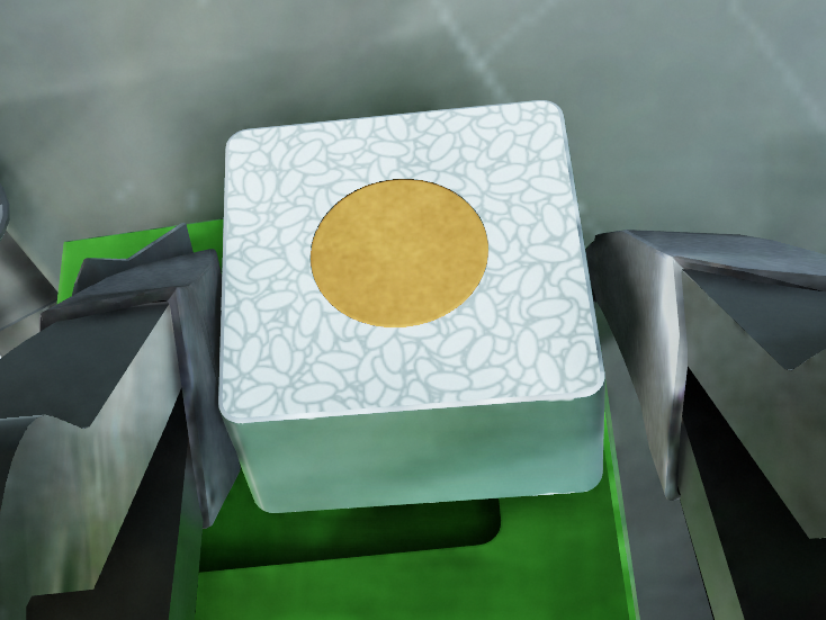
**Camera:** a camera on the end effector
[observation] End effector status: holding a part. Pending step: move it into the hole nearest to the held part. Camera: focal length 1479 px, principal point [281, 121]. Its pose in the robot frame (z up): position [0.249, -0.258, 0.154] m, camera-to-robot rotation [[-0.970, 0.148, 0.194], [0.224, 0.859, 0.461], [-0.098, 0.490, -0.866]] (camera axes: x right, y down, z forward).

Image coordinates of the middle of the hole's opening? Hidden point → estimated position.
[324, 404]
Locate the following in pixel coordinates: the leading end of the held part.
[416, 353]
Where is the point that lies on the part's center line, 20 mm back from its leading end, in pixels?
[400, 256]
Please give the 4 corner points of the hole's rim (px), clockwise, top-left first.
[174, 288], [474, 247], [503, 542], [158, 576]
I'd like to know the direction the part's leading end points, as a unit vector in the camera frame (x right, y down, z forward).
[0.15, 0.63, 0.76]
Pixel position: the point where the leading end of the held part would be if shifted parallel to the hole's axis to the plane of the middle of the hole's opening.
[423, 371]
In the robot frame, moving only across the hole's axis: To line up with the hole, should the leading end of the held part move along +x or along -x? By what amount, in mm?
+x, 11.8 mm
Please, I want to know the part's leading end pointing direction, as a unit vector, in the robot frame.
[0.09, 0.92, -0.37]
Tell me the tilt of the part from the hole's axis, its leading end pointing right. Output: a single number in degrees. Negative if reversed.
-5
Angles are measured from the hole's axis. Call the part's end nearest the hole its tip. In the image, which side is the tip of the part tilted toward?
Left
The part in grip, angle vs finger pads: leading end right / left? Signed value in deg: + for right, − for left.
+1
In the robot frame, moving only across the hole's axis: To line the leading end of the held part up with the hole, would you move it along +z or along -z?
+z
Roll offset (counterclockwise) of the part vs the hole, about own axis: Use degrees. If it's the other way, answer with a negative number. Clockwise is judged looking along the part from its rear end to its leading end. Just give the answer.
0
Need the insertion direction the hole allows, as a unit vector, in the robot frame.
[0.00, 0.93, -0.38]
